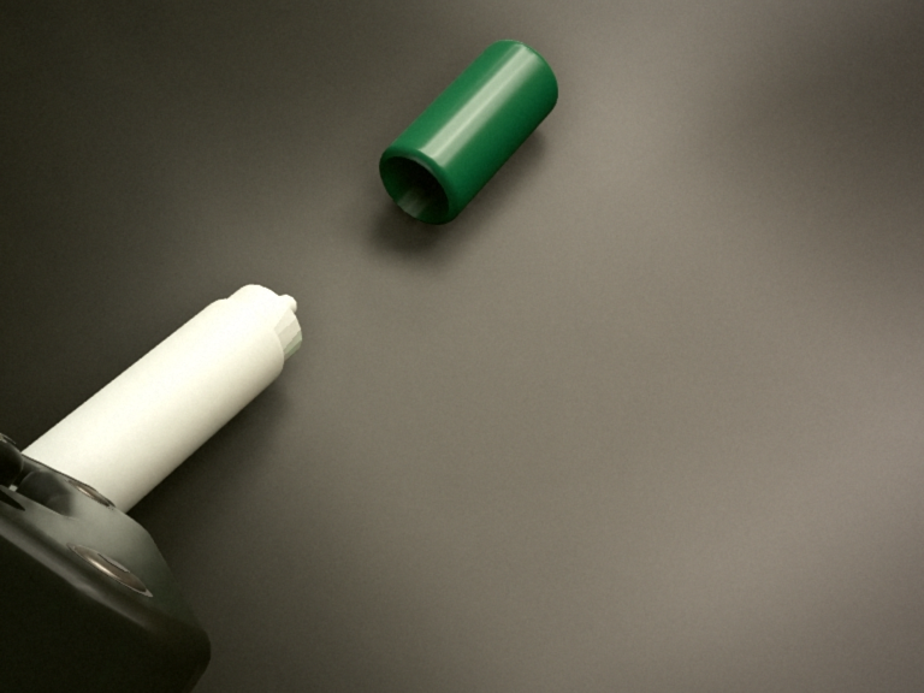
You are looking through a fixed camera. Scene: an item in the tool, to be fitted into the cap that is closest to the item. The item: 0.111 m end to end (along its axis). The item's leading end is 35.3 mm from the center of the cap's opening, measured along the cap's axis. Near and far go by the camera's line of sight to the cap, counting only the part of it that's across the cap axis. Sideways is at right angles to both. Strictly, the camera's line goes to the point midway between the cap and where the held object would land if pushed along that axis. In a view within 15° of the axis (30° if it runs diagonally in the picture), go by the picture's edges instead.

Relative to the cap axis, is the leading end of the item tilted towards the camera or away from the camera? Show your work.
If it were straight, the item would be seen about 64° from end-on
It's seen about 54° from end-on
Its rear end leans 64 - 54 = 10° towards the camera, so its leading end points away from the camera
So: away
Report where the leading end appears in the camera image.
(292, 300)
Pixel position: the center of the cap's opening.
(415, 189)
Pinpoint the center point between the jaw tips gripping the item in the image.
(13, 534)
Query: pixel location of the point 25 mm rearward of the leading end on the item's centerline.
(199, 378)
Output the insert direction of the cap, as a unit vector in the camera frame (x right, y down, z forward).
[0.55, -0.67, 0.50]
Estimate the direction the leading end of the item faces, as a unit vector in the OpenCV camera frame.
[0.53, -0.54, 0.65]
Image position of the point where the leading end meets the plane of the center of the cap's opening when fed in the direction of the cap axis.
(405, 182)
